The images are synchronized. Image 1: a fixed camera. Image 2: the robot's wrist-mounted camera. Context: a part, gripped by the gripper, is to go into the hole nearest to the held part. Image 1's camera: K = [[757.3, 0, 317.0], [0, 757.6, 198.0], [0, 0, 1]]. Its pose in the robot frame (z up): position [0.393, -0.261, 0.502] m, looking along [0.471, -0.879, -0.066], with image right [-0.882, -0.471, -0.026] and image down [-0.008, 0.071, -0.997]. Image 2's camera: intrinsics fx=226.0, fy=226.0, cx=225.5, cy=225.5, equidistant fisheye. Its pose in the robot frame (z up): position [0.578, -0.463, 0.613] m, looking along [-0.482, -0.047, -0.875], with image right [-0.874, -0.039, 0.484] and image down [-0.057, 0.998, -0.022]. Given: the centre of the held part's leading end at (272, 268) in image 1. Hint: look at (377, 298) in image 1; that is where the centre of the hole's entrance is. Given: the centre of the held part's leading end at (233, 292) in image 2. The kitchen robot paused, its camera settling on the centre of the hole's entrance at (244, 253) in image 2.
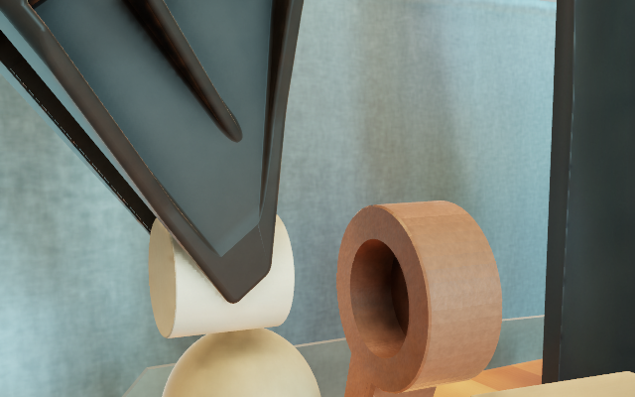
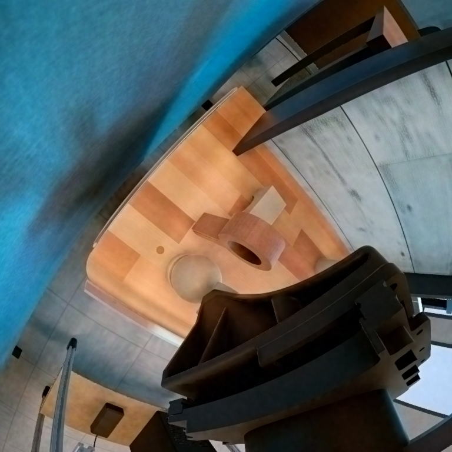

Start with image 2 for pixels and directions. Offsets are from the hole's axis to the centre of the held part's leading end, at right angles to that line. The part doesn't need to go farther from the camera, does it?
Yes, it does.
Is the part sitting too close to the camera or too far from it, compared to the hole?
Too close
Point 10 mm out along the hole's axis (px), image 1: (345, 302)
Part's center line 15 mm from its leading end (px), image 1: (215, 272)
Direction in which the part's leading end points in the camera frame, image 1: [0.91, -0.03, 0.41]
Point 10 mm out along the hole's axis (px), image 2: (237, 263)
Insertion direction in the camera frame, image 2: [0.56, -0.76, 0.33]
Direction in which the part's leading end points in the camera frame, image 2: [0.55, -0.76, 0.35]
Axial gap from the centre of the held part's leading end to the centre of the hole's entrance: 32 mm
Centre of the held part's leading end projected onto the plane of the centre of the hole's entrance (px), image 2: (256, 257)
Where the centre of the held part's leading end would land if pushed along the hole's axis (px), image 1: (384, 257)
